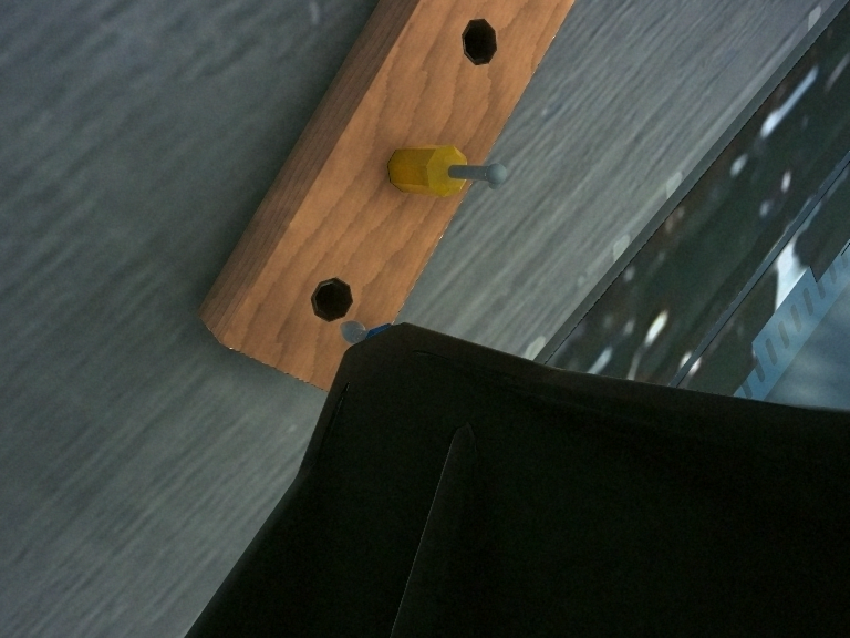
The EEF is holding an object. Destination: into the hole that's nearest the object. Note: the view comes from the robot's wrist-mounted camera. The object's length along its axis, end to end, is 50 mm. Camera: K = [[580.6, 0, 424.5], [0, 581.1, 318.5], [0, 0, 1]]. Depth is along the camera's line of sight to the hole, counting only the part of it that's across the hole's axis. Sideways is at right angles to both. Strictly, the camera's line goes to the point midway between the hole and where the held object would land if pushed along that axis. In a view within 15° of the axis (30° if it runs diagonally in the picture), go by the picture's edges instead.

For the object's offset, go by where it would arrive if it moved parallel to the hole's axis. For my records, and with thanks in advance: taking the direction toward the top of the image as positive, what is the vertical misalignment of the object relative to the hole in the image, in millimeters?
-3.5 mm
